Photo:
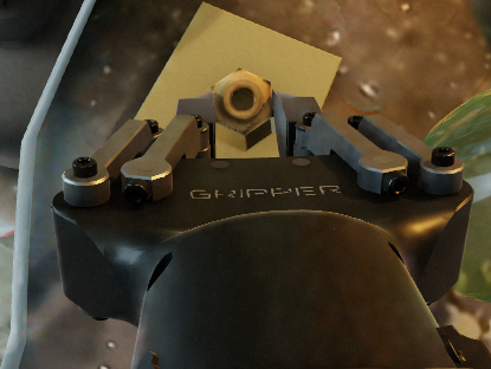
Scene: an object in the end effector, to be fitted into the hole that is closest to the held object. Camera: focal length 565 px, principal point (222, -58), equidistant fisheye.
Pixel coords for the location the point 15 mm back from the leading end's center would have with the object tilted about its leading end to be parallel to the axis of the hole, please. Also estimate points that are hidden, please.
(242, 90)

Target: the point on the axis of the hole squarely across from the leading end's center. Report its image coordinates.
(243, 98)

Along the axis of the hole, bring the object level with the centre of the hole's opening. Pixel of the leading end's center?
(239, 121)

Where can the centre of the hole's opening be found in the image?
(241, 117)

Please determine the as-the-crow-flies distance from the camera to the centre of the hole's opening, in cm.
26.3 cm

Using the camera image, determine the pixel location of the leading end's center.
(241, 104)

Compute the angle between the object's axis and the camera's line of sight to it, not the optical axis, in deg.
7°

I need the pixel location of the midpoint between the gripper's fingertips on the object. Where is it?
(241, 94)

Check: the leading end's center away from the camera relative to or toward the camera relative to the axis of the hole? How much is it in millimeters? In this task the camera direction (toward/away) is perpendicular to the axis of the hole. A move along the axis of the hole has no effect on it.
Toward, 2.4 mm

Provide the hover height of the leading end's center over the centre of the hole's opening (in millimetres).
23.6 mm

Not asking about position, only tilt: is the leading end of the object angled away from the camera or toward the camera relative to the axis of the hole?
Away

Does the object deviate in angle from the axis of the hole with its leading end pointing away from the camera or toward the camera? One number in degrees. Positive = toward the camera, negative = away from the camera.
-14

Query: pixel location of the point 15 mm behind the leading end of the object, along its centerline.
(242, 99)

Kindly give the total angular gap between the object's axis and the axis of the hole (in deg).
14°
